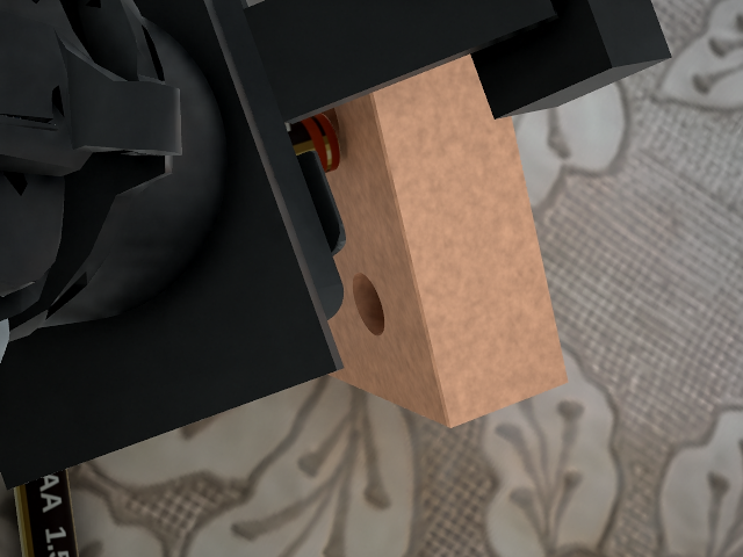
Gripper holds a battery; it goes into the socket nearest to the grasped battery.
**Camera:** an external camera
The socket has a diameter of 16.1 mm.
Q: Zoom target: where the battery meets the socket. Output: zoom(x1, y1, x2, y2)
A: zoom(240, 50, 410, 220)
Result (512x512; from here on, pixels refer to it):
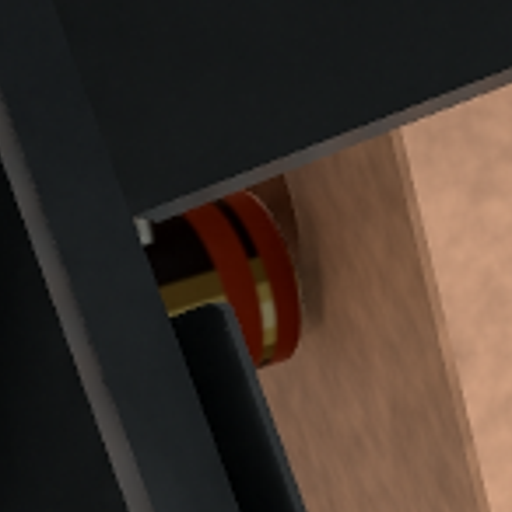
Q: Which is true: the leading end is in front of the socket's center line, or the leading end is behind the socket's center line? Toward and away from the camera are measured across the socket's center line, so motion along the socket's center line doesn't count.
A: in front
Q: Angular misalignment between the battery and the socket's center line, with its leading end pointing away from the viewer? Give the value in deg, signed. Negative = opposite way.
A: -1
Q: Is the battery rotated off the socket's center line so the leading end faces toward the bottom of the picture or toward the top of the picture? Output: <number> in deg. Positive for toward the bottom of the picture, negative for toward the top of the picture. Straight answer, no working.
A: 0
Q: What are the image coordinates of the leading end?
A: [267, 271]
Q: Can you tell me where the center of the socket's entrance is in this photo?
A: [251, 202]
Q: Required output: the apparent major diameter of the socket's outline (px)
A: 206 px
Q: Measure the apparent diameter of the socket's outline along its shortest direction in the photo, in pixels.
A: 77 px
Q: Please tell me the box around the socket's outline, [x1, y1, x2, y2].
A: [204, 103, 299, 300]
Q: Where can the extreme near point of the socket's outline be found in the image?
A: [288, 189]
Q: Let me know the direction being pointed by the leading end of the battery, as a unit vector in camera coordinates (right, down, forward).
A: [0.88, -0.31, 0.36]
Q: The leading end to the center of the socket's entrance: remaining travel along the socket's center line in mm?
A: 1.8 mm
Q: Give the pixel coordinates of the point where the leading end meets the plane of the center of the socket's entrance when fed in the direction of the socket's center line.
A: [287, 265]
